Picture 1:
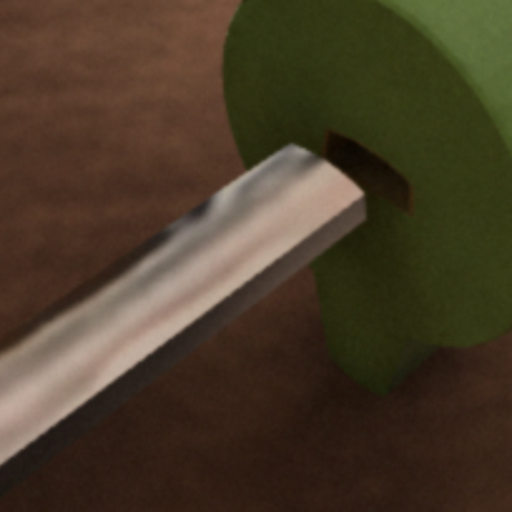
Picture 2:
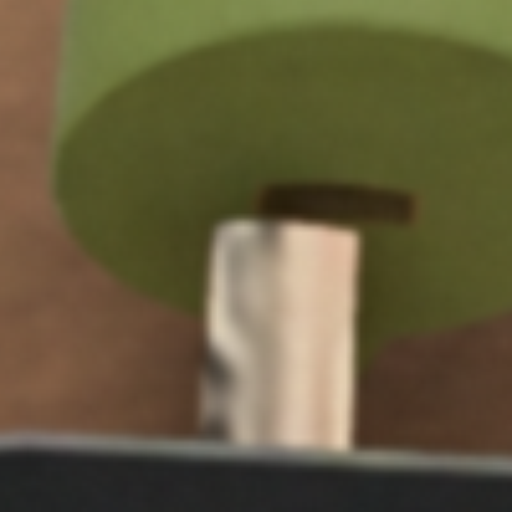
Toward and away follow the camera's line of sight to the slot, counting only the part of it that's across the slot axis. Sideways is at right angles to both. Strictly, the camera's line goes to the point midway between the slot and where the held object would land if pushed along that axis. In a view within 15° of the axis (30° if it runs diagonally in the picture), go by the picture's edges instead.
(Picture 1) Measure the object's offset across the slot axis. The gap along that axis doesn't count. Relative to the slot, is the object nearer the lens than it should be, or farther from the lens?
Farther
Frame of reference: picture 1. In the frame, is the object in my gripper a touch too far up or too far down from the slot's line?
up
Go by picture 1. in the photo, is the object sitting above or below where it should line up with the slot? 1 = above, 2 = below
1
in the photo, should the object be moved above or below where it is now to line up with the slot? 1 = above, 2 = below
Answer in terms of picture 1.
2
